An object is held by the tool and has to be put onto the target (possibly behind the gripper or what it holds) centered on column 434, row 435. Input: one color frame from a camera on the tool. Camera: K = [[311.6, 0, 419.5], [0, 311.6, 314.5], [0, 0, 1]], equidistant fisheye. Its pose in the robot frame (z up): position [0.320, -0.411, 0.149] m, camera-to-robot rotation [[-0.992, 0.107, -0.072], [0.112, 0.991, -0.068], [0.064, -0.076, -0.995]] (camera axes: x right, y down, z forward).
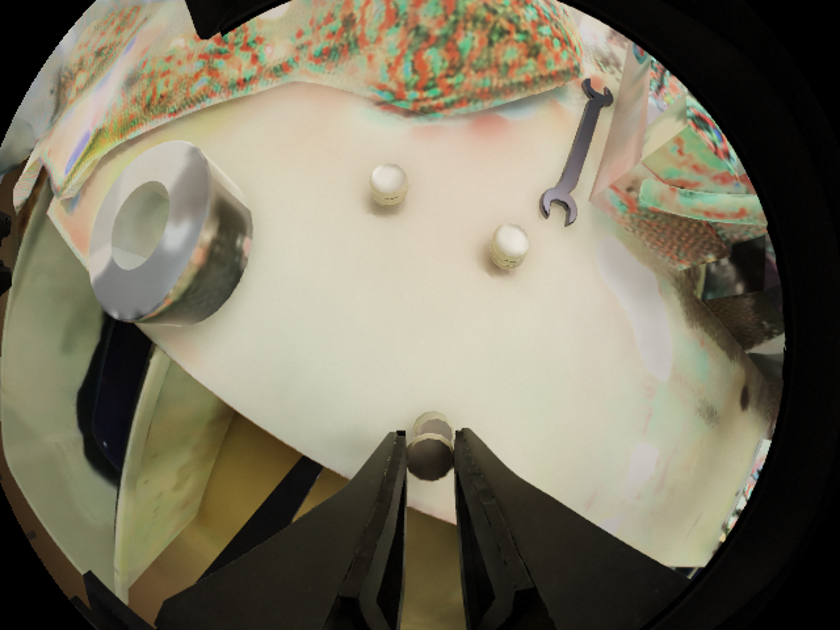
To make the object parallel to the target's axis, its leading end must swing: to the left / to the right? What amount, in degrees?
2.5° left

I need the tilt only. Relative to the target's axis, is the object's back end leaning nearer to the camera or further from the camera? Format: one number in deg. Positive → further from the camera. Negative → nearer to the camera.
-7.4

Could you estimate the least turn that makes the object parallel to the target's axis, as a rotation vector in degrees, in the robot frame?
[-7, -4, 0]

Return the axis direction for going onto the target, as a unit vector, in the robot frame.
[0.00, 0.00, -1.00]

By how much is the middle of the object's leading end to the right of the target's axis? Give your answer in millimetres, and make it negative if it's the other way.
-3.8

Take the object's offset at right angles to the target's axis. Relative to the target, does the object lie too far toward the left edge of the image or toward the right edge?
It lies too far toward the left edge.
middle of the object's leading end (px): (430,456)
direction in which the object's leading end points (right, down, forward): [0.02, 0.19, 0.98]
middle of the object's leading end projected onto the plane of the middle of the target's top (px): (424,436)
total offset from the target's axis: 3.9 mm
